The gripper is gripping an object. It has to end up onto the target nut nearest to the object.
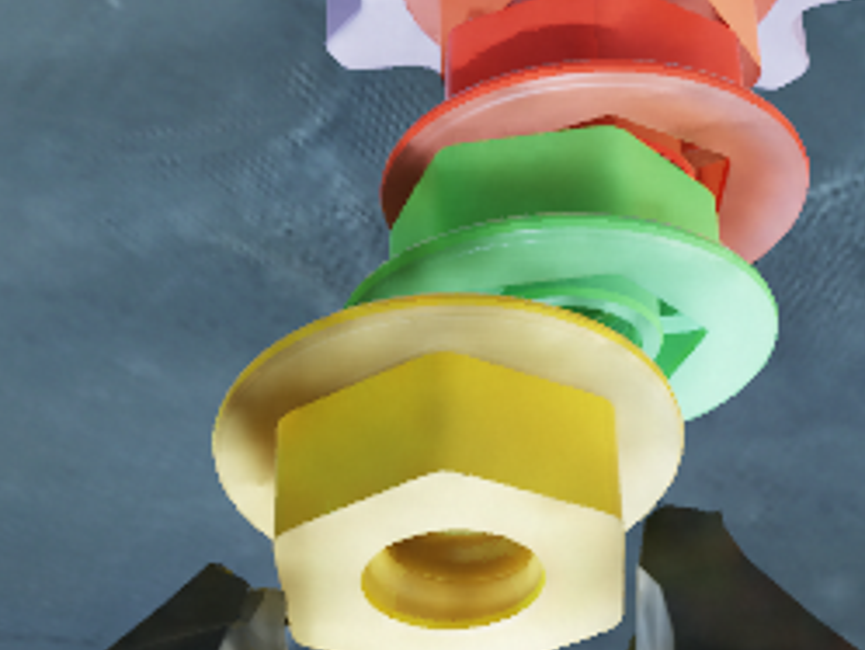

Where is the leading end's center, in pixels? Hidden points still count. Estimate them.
(450, 435)

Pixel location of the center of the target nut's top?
(558, 352)

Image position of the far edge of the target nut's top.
(557, 452)

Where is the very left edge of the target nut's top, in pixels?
(334, 361)

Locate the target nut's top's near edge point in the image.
(559, 232)

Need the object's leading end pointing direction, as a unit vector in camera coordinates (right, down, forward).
[-0.07, -0.74, 0.67]

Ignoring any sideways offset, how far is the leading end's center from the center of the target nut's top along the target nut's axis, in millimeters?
9 mm

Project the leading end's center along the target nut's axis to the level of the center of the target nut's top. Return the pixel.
(448, 332)

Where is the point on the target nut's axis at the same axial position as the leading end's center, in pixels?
(564, 454)

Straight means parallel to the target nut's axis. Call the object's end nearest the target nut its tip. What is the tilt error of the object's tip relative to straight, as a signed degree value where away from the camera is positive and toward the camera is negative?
+9°

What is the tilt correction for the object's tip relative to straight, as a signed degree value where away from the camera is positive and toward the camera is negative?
-9°

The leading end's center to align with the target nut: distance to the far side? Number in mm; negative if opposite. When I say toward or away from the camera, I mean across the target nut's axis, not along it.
4

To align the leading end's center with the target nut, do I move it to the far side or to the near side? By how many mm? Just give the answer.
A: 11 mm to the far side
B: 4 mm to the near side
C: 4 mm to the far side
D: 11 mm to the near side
C

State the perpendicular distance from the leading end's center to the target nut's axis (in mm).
9 mm
